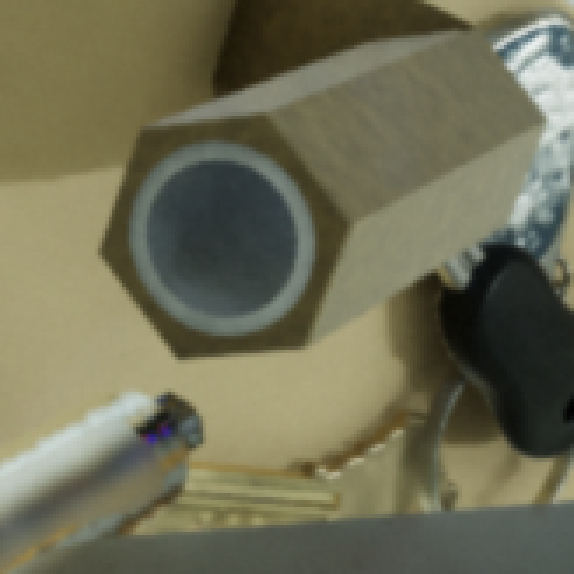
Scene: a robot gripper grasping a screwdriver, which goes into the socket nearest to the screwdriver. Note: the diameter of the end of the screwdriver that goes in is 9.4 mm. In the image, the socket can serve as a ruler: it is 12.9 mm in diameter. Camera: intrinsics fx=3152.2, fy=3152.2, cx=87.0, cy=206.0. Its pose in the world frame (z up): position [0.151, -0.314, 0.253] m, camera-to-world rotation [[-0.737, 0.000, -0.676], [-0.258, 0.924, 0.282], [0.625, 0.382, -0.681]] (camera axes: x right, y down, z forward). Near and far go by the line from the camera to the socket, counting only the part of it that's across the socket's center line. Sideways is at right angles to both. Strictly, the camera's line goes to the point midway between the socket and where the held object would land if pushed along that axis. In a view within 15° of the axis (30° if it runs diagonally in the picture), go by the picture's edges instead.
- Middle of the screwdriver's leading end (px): [193, 415]
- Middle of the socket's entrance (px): [221, 238]
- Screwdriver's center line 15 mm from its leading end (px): [104, 469]
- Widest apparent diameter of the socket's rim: 161 px
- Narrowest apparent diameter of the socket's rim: 147 px

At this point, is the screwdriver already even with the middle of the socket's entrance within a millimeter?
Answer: No
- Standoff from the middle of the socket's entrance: 27.4 mm
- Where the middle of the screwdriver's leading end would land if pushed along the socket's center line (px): [319, 337]

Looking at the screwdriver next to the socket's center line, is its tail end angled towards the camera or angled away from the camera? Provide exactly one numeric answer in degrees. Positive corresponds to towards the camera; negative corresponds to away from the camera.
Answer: -2.7

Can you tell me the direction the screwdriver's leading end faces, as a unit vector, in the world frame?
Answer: [-0.91, -0.04, -0.40]

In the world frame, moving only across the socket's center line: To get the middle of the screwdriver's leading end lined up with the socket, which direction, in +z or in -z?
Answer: -z

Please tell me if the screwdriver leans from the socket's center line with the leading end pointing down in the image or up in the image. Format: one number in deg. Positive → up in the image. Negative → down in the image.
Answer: 0.1

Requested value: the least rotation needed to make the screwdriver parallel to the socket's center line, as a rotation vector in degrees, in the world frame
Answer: [1, -2, -2]

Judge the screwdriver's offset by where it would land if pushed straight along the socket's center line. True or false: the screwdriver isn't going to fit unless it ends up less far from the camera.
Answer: False
